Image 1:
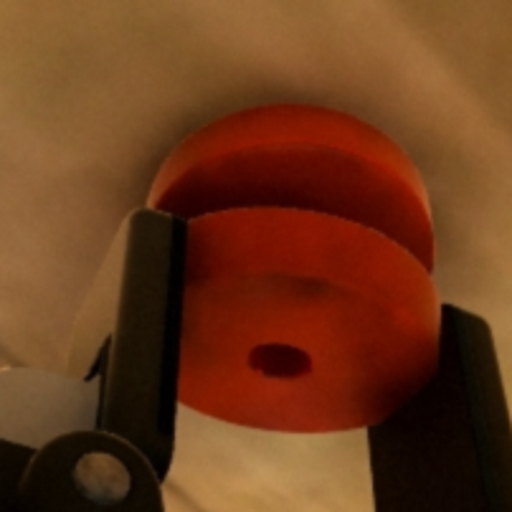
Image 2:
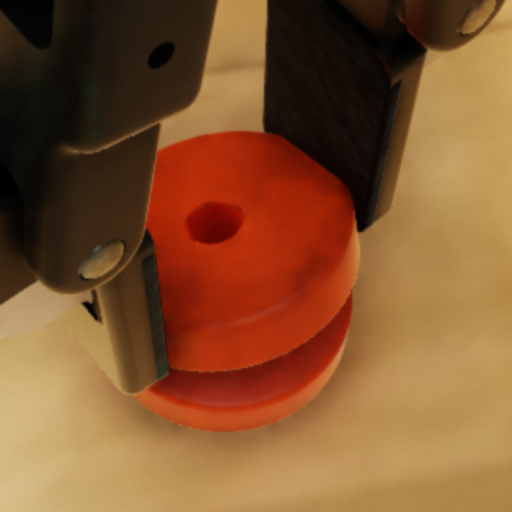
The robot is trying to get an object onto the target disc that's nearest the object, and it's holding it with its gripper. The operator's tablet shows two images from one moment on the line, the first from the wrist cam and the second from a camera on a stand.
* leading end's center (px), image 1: (287, 295)
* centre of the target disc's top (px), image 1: (288, 263)
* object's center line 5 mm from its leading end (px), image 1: (283, 330)
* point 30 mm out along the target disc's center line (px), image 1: (292, 442)
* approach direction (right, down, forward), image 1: [-0.02, -0.54, 0.84]
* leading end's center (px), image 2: (226, 268)
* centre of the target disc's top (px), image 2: (224, 290)
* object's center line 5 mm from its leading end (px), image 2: (219, 243)
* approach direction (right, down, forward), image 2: [0.01, 0.44, 0.90]
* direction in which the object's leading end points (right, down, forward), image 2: [0.20, 0.63, 0.75]
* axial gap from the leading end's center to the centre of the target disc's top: 6 mm
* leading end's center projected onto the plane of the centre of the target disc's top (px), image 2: (225, 289)
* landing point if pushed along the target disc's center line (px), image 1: (287, 261)
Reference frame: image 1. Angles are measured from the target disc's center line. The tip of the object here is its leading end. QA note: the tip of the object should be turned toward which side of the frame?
Left
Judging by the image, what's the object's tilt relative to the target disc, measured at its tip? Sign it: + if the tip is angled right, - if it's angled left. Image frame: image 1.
7°
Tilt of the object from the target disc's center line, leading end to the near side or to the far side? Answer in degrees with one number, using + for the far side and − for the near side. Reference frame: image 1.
-16
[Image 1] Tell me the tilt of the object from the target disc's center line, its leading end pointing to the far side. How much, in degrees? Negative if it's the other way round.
-16
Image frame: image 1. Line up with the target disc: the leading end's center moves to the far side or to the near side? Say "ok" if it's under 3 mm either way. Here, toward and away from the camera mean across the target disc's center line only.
ok
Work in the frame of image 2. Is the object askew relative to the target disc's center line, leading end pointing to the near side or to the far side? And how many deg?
near side, 13°
